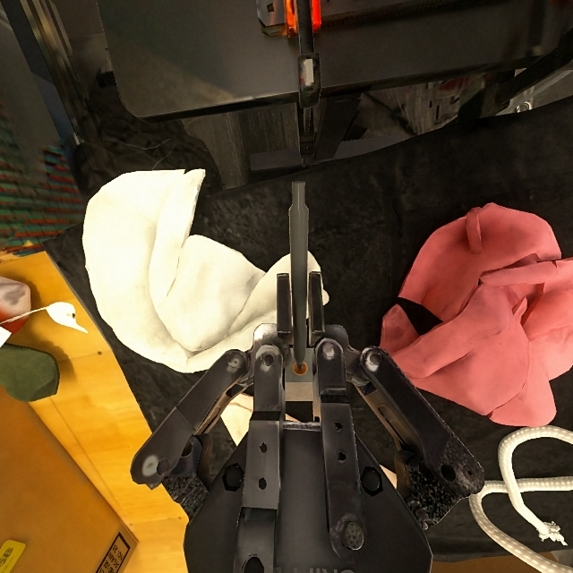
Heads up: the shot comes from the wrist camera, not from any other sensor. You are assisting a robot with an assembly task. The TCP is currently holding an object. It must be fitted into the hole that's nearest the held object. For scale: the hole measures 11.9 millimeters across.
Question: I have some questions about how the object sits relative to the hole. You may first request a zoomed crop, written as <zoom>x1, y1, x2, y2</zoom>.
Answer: <zoom>240, 320, 340, 420</zoom>
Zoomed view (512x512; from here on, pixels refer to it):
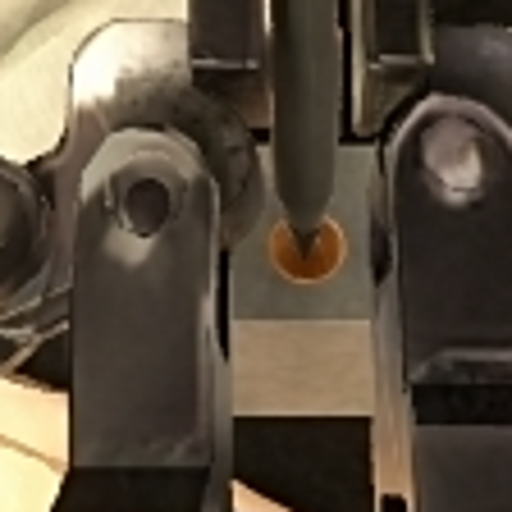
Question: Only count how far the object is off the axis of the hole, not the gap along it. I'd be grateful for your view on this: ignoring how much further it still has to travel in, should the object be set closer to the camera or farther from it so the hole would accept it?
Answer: farther
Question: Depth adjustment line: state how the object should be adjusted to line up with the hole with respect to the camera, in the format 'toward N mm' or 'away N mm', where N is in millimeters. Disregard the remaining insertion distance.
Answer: away 7 mm
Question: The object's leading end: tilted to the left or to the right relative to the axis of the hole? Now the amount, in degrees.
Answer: 0°
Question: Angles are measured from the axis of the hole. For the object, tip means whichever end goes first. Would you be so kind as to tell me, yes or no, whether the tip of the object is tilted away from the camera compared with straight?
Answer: No
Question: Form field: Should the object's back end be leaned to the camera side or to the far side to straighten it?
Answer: The back end should be leaned 8° to the camera side.
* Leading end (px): [304, 255]
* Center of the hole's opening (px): [306, 246]
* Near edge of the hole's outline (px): [306, 279]
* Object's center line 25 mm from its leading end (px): [304, 153]
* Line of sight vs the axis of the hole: 28°
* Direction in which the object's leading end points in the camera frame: [0.04, 0.83, 0.56]
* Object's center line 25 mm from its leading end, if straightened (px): [304, 172]
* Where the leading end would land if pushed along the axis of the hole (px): [304, 283]
